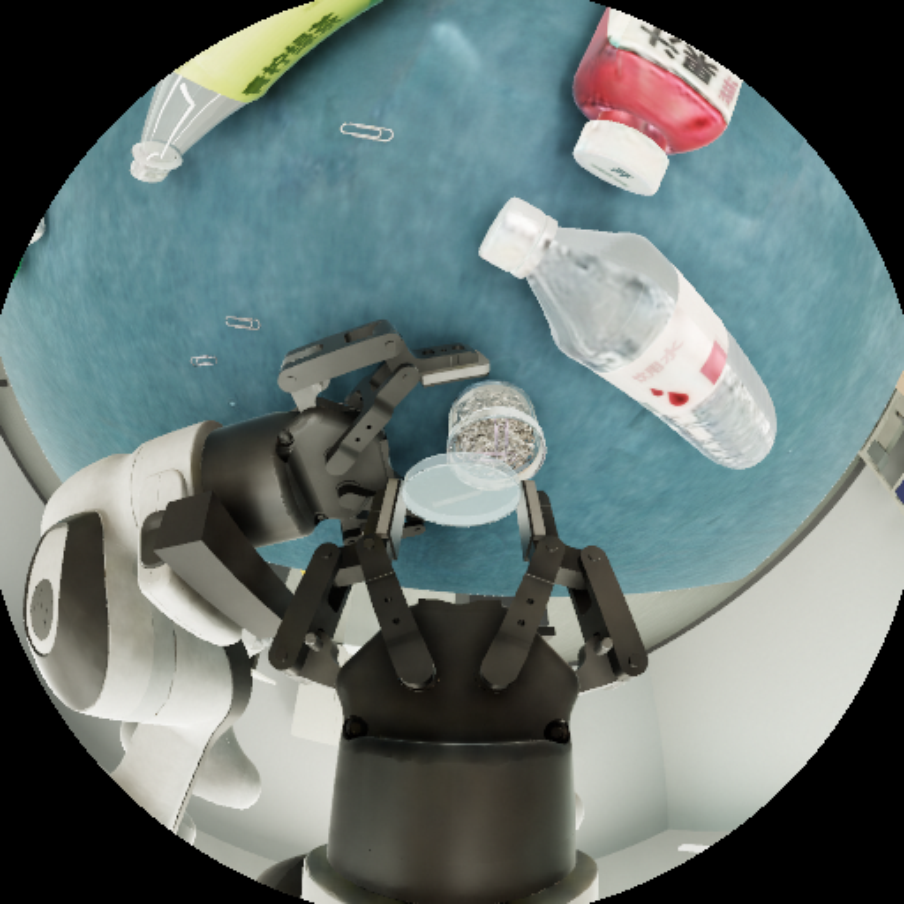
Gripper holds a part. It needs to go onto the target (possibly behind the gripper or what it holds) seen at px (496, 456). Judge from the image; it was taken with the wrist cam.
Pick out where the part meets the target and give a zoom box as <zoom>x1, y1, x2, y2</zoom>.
<zoom>350, 340, 600, 590</zoom>
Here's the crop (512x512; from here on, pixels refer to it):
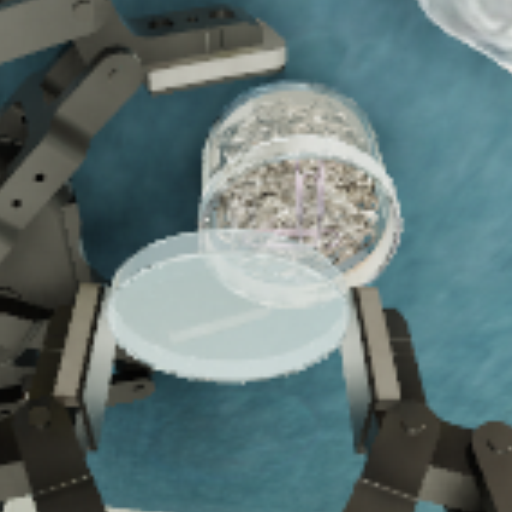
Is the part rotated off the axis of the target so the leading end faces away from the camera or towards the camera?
Towards
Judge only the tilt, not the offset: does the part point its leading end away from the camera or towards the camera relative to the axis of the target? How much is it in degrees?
Towards, 10°
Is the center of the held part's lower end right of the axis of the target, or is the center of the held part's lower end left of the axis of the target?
Left
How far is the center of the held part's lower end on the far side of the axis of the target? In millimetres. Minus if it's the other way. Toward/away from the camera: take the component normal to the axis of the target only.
2.0
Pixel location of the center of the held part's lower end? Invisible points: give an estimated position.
(228, 304)
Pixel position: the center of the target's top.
(300, 238)
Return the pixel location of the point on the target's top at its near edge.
(299, 151)
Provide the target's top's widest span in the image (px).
203 px
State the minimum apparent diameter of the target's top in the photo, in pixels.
155 px
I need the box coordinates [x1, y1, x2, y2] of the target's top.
[198, 152, 401, 308]
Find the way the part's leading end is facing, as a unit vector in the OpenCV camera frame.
[0.03, -0.77, 0.64]
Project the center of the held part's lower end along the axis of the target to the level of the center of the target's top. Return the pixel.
(229, 248)
